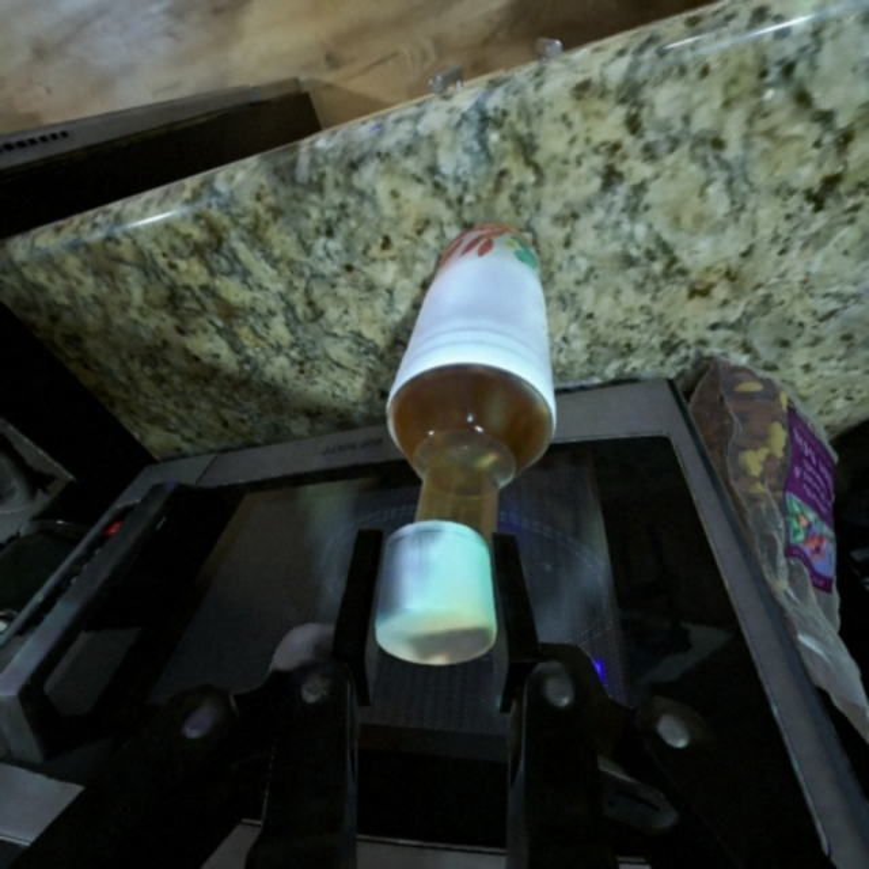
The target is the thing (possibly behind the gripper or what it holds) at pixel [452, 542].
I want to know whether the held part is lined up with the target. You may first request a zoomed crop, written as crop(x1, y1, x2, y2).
crop(340, 450, 580, 690)
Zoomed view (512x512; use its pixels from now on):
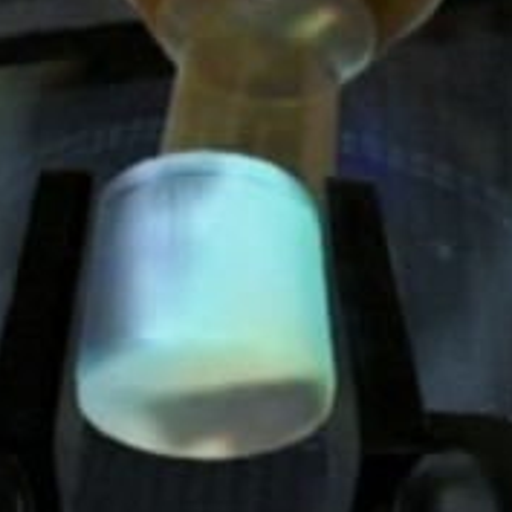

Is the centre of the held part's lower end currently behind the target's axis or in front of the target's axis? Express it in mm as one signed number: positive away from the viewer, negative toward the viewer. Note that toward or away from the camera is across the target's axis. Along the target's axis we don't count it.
-0.4

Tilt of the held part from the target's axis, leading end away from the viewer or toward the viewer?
Away

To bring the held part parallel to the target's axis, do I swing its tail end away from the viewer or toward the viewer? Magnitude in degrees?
Away, 4°

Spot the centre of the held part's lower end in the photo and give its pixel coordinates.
(206, 223)

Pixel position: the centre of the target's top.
(241, 198)

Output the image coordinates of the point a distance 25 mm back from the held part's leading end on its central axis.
(203, 412)

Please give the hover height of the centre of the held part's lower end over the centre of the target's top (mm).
4.9 mm

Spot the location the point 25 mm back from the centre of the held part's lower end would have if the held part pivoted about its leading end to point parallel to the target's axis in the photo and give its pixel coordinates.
(176, 416)

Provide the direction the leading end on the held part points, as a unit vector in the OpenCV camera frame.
[0.02, -0.64, 0.77]

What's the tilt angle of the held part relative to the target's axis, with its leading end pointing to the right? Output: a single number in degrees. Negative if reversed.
-7

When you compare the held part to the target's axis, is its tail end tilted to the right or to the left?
Right

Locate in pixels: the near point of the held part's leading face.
(214, 150)

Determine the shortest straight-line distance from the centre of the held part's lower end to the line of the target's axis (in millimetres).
4.2 mm
